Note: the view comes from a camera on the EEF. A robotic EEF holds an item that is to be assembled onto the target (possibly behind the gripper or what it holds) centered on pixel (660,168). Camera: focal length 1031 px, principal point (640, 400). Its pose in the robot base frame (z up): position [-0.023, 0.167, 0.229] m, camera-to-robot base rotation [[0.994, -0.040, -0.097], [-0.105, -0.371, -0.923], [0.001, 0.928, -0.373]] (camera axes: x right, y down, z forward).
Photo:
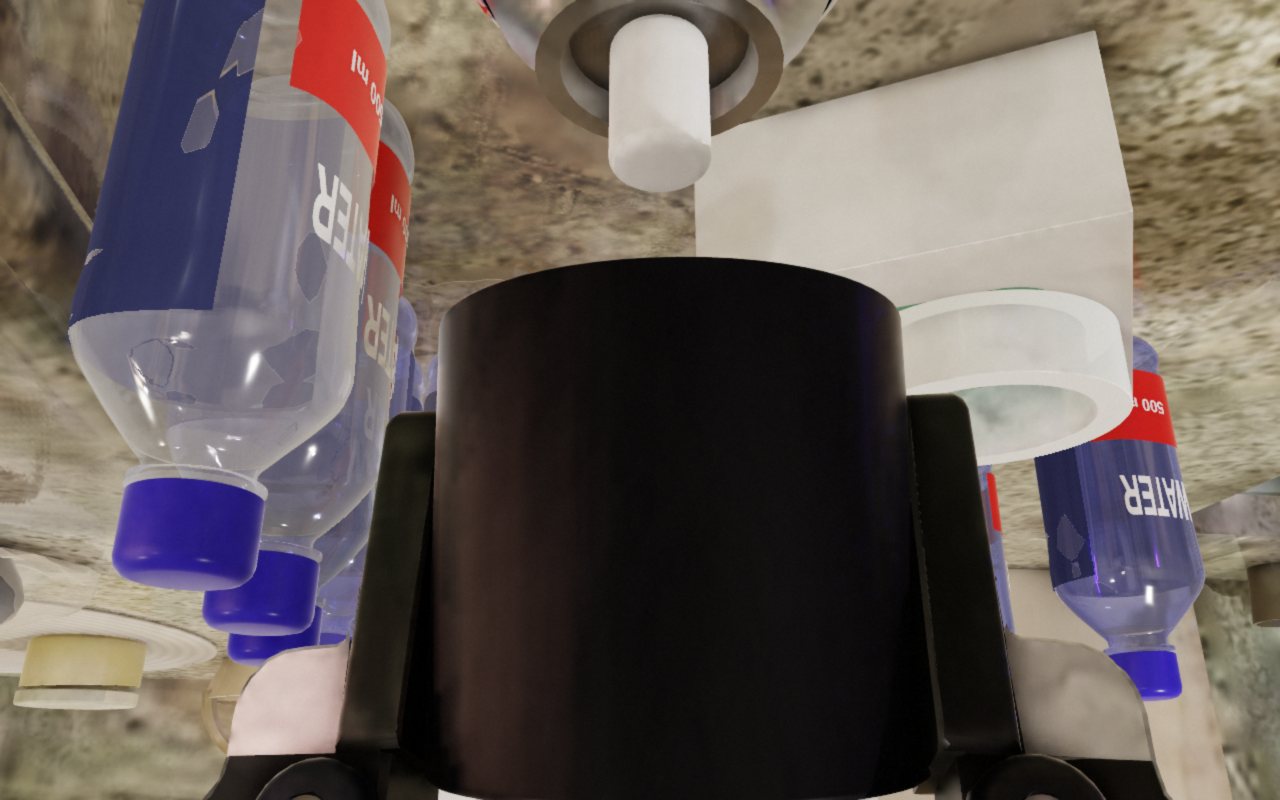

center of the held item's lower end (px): (668, 336)
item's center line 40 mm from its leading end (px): (676, 702)
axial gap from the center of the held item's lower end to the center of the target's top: 19.1 mm
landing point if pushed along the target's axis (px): (667, 193)
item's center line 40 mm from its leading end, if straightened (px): (673, 700)
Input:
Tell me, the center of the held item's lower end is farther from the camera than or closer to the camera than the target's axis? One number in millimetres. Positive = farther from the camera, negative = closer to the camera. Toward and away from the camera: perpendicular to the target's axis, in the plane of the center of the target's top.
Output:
+5.3
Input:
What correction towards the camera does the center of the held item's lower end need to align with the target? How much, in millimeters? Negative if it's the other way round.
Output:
+5.3
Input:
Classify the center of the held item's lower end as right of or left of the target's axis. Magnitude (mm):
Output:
right, 0.8 mm
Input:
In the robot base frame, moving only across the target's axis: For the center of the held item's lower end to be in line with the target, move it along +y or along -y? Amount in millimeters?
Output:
+y, 5.3 mm
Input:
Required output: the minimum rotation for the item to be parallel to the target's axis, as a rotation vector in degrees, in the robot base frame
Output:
[-9, 0, 0]
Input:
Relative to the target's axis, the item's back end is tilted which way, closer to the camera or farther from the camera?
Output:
farther
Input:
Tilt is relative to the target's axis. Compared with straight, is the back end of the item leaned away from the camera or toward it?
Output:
Away from the camera
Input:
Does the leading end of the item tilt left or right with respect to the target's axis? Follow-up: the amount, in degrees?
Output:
0°
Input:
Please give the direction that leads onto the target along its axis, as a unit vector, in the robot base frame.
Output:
[0.00, 0.00, -1.00]
